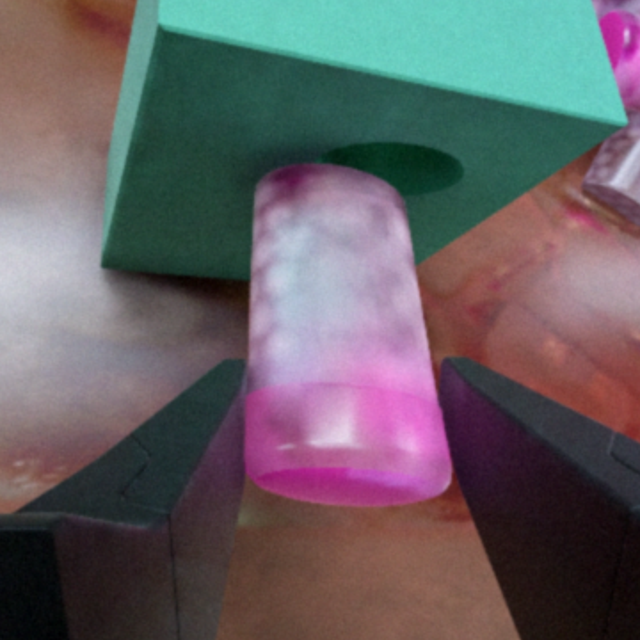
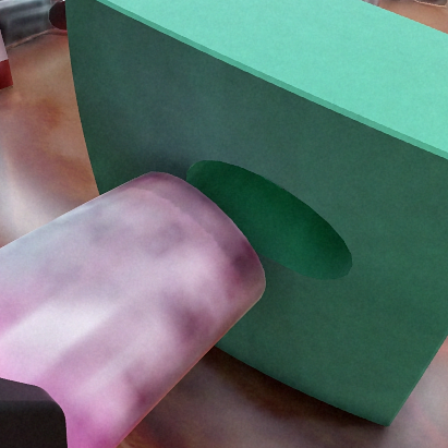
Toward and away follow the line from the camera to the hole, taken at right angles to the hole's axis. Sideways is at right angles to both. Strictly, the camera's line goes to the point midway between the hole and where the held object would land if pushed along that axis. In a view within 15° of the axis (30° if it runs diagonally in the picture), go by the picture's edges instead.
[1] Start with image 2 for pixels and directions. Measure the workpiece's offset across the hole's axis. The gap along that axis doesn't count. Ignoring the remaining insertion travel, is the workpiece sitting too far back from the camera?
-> Yes.
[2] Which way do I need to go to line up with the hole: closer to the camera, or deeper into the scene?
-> Closer to the camera.
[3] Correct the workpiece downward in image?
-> Yes
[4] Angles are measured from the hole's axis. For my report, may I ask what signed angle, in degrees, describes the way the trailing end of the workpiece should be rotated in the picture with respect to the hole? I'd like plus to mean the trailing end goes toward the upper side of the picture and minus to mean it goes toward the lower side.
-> -11°
